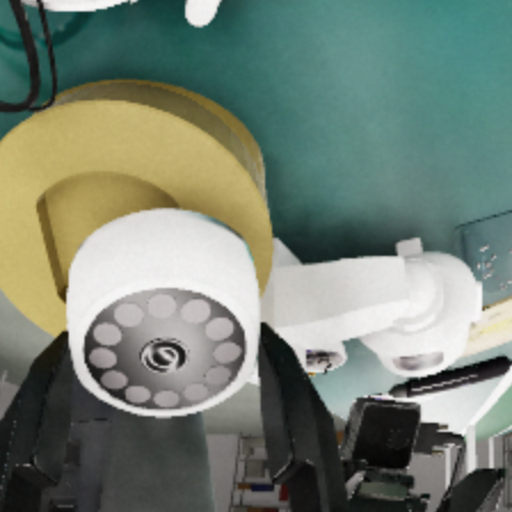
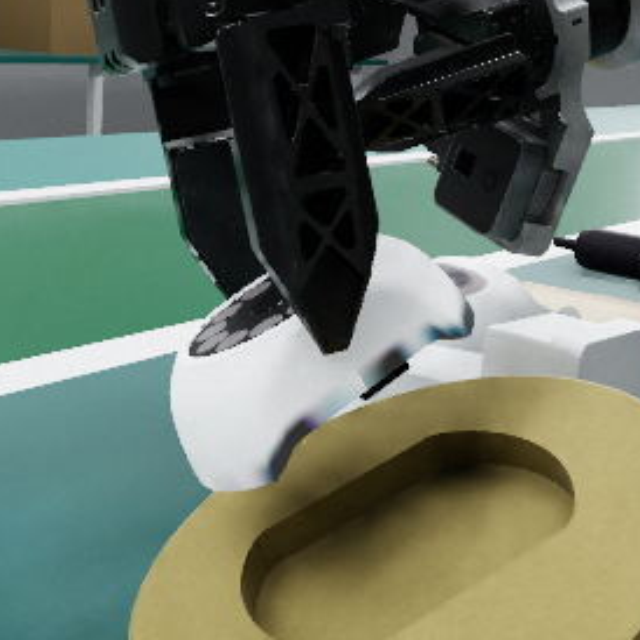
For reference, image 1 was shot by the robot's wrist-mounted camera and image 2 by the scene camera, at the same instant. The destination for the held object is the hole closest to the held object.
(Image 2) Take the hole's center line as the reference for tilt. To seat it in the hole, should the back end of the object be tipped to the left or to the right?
right
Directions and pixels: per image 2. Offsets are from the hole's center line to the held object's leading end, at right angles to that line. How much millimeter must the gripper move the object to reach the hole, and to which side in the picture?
3.4 mm to the right
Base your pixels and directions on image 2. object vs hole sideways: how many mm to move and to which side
3.4 mm, right
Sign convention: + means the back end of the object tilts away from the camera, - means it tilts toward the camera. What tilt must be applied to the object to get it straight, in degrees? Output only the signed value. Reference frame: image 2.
-6
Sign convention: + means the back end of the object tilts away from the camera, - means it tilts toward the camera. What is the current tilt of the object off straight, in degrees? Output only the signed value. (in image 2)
+6
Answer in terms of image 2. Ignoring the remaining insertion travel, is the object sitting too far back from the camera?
Yes.
